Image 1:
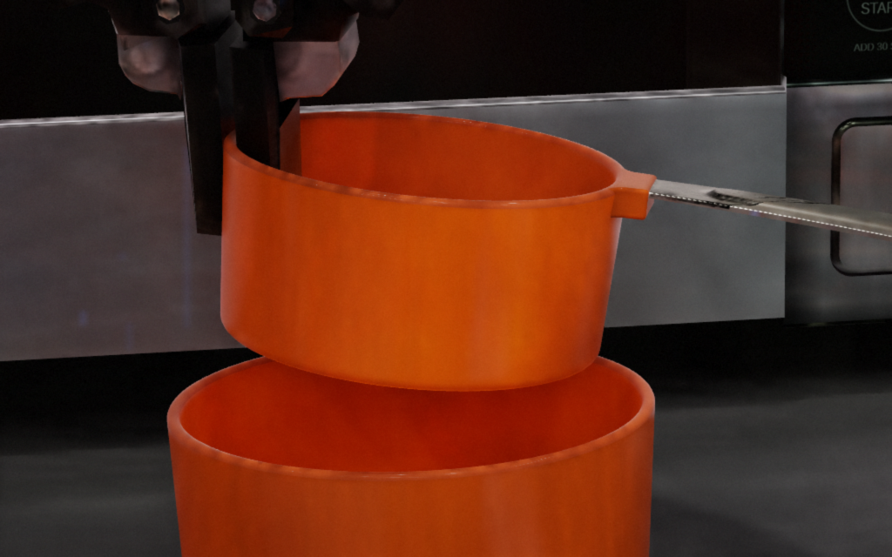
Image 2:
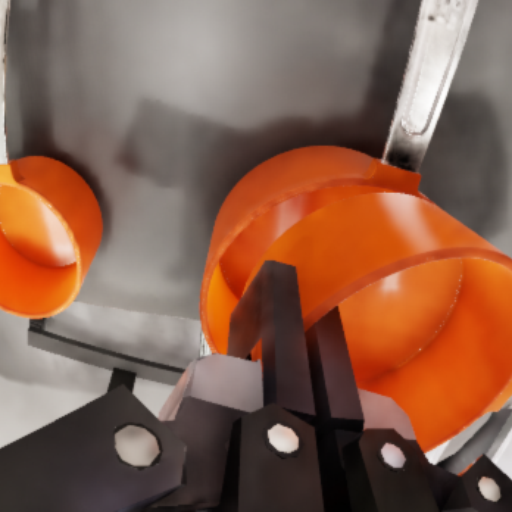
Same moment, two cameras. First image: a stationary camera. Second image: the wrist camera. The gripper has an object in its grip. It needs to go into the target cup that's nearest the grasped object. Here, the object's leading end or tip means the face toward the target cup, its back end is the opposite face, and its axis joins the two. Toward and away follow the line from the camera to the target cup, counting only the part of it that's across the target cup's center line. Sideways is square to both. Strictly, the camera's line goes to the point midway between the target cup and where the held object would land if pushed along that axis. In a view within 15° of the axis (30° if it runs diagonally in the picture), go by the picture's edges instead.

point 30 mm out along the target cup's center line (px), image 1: (405, 239)

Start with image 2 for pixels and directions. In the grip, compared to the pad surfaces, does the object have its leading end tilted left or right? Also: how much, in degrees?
left, 5 degrees
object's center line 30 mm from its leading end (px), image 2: (404, 373)

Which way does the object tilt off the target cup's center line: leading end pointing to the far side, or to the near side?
near side

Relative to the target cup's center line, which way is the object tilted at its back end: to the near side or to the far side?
far side
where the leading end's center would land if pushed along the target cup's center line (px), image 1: (411, 384)
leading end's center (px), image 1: (410, 335)

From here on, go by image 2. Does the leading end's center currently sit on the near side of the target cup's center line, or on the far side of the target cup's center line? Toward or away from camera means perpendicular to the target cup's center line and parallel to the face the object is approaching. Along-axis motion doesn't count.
near side

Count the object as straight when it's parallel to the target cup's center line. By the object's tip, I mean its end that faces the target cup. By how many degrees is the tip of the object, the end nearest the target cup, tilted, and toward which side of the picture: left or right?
5° to the left

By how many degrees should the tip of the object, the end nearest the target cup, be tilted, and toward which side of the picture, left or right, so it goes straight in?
5° to the right
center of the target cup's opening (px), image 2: (342, 311)
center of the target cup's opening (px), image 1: (411, 399)
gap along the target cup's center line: 9.5 mm
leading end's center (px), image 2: (360, 302)
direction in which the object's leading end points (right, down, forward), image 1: [-0.09, 0.96, 0.25]
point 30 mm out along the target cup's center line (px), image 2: (366, 375)
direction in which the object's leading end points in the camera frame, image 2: [-0.27, -0.32, 0.91]
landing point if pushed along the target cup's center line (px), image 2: (353, 285)
